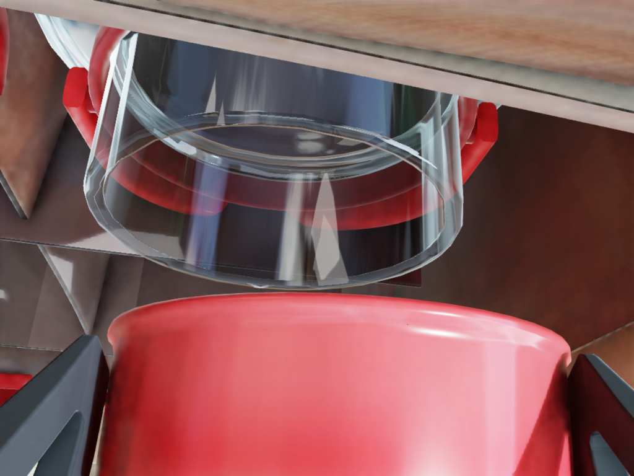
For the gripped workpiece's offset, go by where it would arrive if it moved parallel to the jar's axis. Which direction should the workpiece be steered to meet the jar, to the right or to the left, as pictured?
It should be steered to the left.
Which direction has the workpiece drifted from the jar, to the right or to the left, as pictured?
It has drifted to the right.
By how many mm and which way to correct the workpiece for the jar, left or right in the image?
17.3 mm left
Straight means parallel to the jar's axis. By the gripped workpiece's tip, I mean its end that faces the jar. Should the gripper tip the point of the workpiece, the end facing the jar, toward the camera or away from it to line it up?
Away from it
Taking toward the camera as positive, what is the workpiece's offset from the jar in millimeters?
-3.3 mm
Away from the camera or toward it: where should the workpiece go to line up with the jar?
Toward it
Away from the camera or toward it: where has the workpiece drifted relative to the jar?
Away from it
